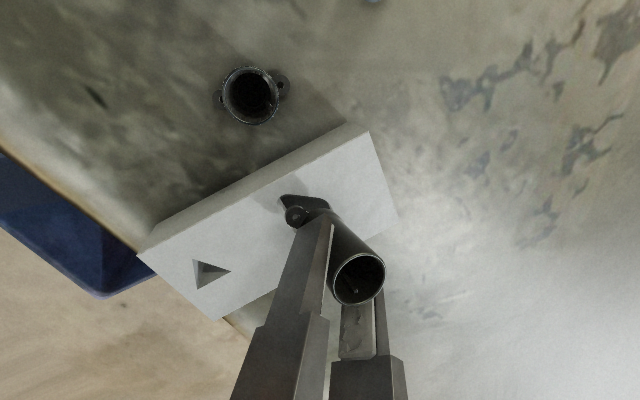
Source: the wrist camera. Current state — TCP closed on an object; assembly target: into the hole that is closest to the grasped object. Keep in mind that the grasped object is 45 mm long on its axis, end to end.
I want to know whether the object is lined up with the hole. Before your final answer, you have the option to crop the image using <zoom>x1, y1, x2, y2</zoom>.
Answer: <zoom>230, 160, 420, 350</zoom>
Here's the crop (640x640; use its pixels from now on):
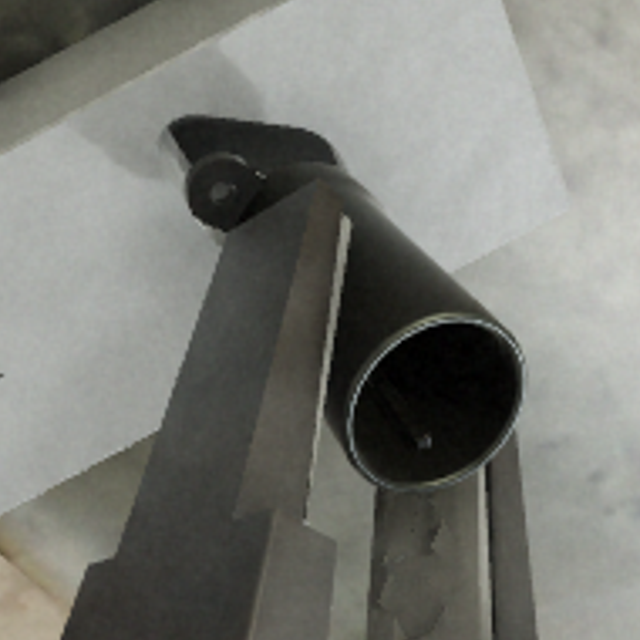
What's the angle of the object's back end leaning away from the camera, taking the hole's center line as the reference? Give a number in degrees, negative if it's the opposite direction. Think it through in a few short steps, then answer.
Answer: Leading end at (302, 236)
30 mm back along its center line: (381, 335)
If it were straight, that would be at (359, 370)
The difference has a component of 20.9 px nearer to the camera
At about 6.24 px/mm, that's 20.9 / 6.24 = 3.3 mm
Its back end leans asin(3.3 / 30) = 6° that way, so its leading end points further from the camera
Final answer: -6
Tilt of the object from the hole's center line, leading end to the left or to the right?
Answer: left
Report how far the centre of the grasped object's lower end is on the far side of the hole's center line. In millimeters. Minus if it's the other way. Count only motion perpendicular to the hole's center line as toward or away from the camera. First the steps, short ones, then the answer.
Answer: Leading end at (302, 236), hole at (272, 194)
Gap along the axis ≈ 16.4 mm
Pushed straight in, it lands at (279, 184)
Its miss has a component of 6.4 px nearer to the camera
Scale that way ≈ 5.04 px/mm
Offset = 6.4 / 5.04 = 1.3 mm
Final answer: -1.3
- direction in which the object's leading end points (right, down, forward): [-0.31, -0.28, 0.91]
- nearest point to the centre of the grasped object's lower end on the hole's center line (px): (294, 247)
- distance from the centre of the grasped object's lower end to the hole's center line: 2.1 mm
